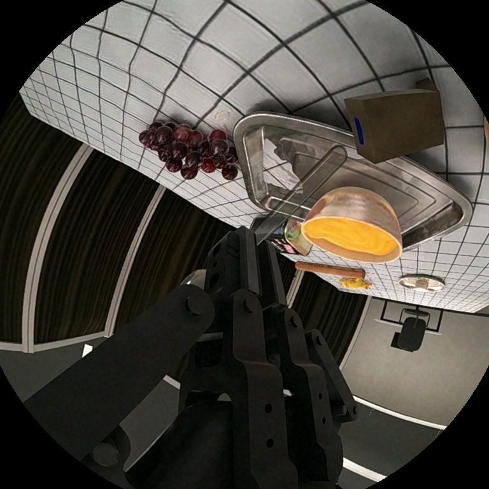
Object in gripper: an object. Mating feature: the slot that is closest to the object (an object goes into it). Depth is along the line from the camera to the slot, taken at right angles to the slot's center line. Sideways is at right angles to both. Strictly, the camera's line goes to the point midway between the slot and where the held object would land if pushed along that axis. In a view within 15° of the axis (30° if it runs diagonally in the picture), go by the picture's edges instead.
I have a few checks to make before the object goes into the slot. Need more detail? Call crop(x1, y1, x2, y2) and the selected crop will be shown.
crop(230, 80, 380, 230)
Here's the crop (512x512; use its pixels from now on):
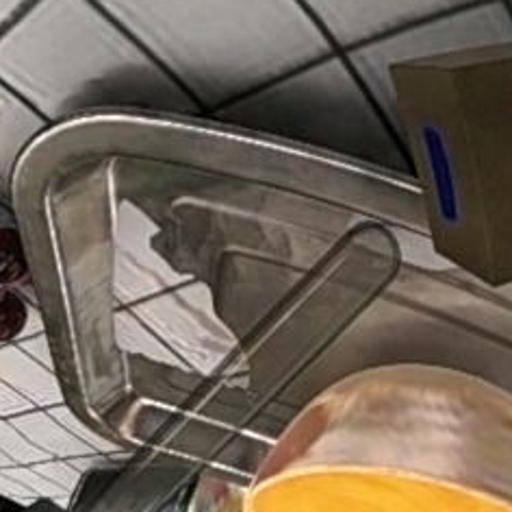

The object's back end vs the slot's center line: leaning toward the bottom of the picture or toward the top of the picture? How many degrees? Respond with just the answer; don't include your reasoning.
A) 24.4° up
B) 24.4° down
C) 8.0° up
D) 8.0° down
B

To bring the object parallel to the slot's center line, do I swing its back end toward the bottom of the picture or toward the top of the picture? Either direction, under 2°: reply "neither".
up
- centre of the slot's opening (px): (442, 175)
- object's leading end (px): (394, 233)
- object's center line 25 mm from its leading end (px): (272, 357)
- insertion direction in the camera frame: [0.90, -0.33, -0.28]
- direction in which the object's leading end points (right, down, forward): [0.64, -0.65, -0.40]
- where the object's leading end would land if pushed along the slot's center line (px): (460, 213)
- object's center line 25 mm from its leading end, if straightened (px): (229, 290)
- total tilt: 24.5°
